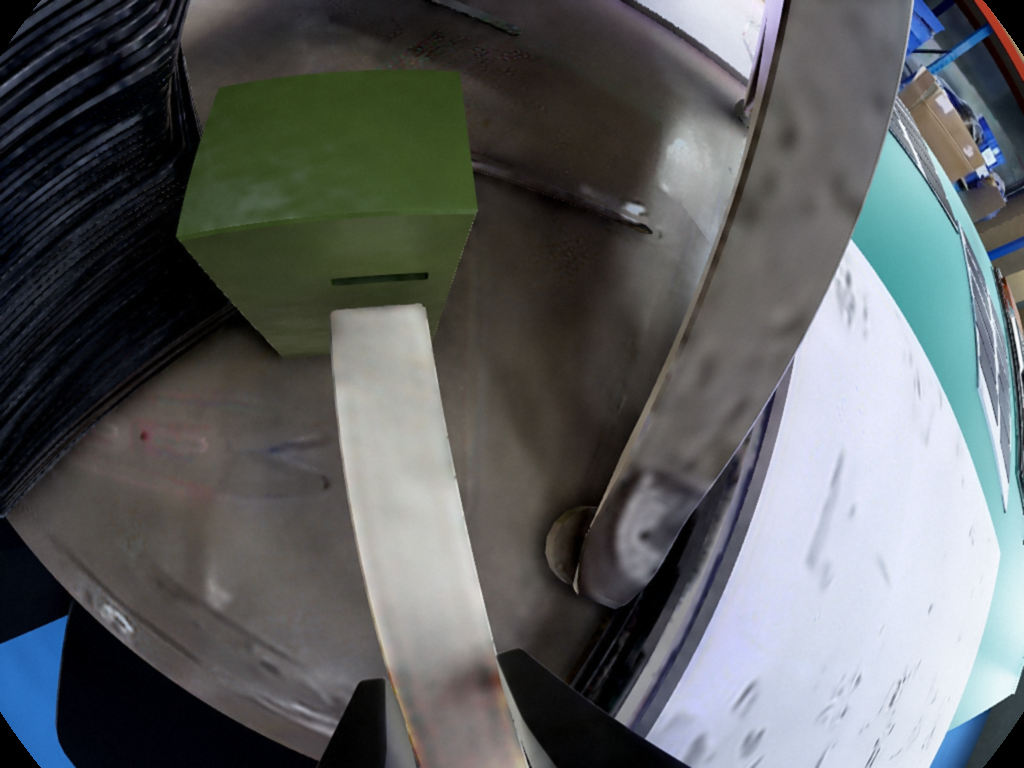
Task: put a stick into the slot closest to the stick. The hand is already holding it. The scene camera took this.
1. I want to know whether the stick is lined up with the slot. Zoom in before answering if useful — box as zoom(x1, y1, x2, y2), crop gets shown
zoom(140, 248, 660, 768)
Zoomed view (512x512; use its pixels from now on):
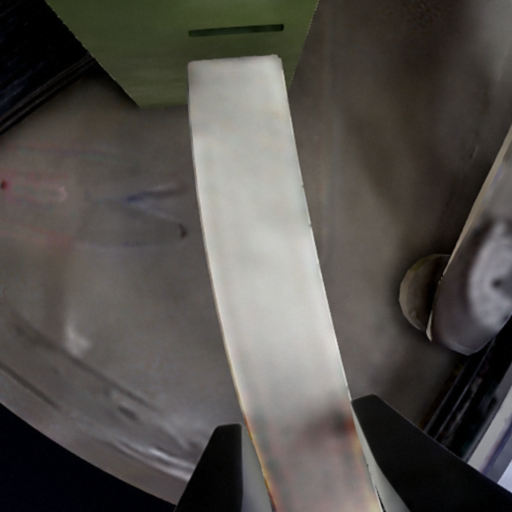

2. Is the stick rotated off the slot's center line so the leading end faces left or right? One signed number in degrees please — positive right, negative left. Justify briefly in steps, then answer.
Leading end at (233, 59)
50 mm back along its center line: (280, 340)
If it were straight, that would be at (266, 333)
The difference has a component of 11.9 px right
At about 5.87 px/mm, that's 11.9 / 5.87 = 2.0 mm
Its rear end leans asin(2.0 / 50) = 2° that way, so its leading end points left
Final answer: -2

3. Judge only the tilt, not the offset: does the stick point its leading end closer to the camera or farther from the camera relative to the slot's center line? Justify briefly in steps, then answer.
If it were straight, the stick would be seen about 69° from end-on
It's seen about 61° from end-on
Its rear end leans 69 - 61 = 8° closer to the camera, so its leading end points farther from the camera
Final answer: Farther

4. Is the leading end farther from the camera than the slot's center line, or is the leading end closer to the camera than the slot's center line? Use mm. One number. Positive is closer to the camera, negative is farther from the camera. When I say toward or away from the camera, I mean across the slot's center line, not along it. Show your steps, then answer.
Leading end at (233, 59), slot at (236, 30)
Gap along the axis ≈ 6.0 mm
Pushed straight in, it lands at (231, 30)
Its miss has a component of 0.4 px closer to the camera
Scale that way ≈ 2.2 px/mm
Offset = 0.4 / 2.2 = 0.2 mm
Final answer: +0.2

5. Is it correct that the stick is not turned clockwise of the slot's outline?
No

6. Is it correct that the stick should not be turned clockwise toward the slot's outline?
Yes

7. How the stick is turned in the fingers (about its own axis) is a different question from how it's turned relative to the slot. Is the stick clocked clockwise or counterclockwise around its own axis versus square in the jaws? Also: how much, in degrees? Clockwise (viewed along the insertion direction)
8° clockwise
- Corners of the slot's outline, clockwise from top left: (187, 30), (284, 23), (283, 31), (189, 37)
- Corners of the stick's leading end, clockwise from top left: (185, 60), (280, 52), (279, 59), (186, 67)
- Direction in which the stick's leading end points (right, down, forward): [-0.22, -0.94, 0.27]
